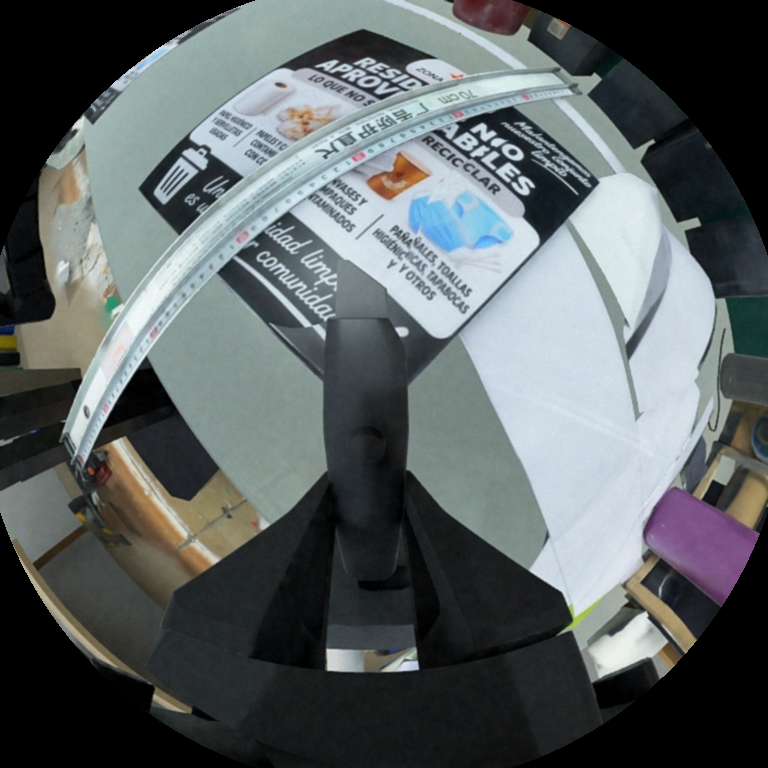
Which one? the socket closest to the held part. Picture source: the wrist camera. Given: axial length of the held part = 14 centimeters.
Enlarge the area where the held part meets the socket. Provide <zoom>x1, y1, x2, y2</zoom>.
<zoom>260, 330, 530, 600</zoom>
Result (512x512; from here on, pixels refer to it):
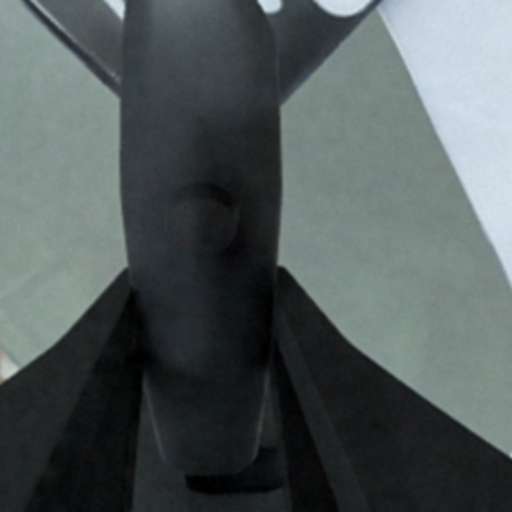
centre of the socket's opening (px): [235, 469]
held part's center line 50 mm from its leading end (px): [205, 344]
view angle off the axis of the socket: 43°
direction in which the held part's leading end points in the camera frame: [-0.02, 0.93, 0.36]
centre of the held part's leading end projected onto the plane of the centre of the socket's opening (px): [209, 478]
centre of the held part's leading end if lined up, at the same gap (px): [235, 451]
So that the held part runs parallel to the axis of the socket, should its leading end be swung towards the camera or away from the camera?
towards
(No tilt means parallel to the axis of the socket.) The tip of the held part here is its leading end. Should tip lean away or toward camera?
toward
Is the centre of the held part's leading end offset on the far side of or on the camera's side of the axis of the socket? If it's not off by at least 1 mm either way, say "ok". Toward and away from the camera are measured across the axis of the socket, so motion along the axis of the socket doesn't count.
camera's side
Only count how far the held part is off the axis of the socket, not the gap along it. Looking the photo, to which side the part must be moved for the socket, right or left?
Right
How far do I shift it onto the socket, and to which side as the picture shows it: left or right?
7.3 mm to the right
